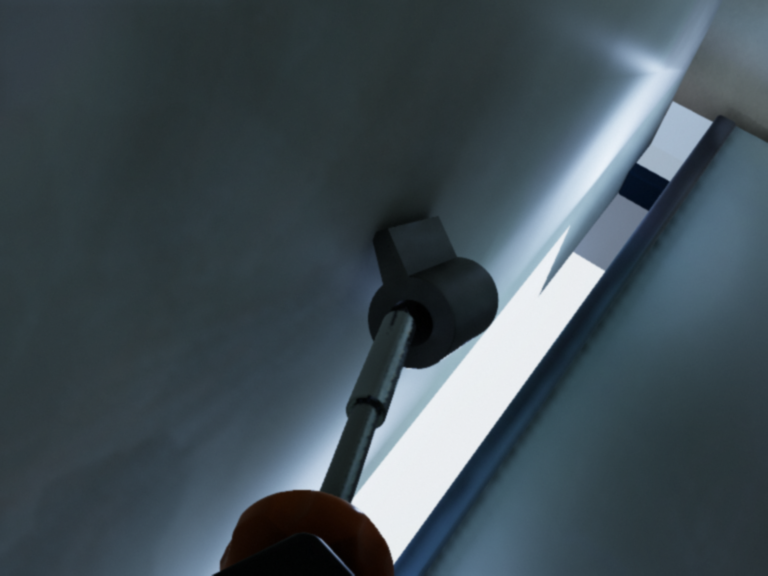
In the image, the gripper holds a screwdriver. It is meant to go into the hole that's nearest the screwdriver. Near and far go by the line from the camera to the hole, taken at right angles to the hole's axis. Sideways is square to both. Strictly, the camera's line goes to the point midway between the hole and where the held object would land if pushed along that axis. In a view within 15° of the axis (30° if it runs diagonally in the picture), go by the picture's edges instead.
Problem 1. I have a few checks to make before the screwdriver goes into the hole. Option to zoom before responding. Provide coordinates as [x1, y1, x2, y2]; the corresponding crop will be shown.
[310, 240, 450, 380]
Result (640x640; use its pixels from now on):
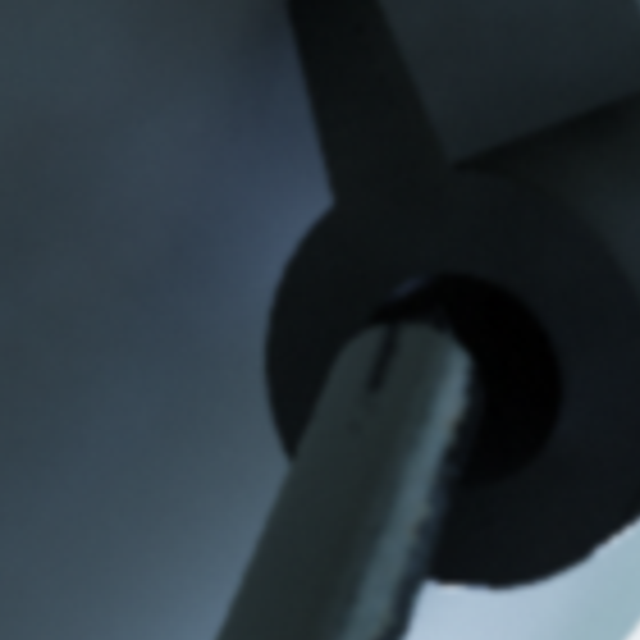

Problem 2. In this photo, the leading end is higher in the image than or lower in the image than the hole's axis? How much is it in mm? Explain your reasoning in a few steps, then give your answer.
Leading end at x=437, y=314, hole at x=458, y=380
Gap along the axis ≈ 3.4 mm
Pushed straight in, it lands at x=458, y=304
Its miss has a component of 68.1 px toward the top of the picture
Scale that way ≈ 15.72 px/mm
Offset = 68.1 / 15.72 = 4.3 mm
=> 4.3 mm higher

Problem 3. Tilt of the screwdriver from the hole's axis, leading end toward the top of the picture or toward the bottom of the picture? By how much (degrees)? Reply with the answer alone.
18 degrees up

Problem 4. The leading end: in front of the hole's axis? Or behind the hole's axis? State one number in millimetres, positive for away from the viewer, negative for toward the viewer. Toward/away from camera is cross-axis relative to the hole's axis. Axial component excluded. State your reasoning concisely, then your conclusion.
Leading end at x=437, y=314, hole at x=458, y=380
Gap along the axis ≈ 3.4 mm
Pushed straight in, it lands at x=458, y=304
Its miss has a component of 33.9 px toward the viewer
Scale that way ≈ 14.13 px/mm
Offset = 33.9 / 14.13 = 2.4 mm
=> -2.4

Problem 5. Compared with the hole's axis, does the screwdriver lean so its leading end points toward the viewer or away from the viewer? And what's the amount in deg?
7 degrees away

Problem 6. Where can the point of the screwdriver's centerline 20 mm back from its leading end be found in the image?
x=385, y=456

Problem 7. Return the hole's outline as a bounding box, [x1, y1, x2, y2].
[358, 273, 560, 487]

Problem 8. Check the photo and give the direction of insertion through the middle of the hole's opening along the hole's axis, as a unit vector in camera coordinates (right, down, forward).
[0.42, -0.17, 0.89]

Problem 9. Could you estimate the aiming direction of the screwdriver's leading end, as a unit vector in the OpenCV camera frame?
[0.17, -0.39, 0.90]

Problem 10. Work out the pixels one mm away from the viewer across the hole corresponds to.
14.1

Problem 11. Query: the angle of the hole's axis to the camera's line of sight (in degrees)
26

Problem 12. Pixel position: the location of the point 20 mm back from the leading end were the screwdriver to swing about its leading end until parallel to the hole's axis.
x=300, y=379

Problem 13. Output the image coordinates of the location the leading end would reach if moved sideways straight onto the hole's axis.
x=437, y=391
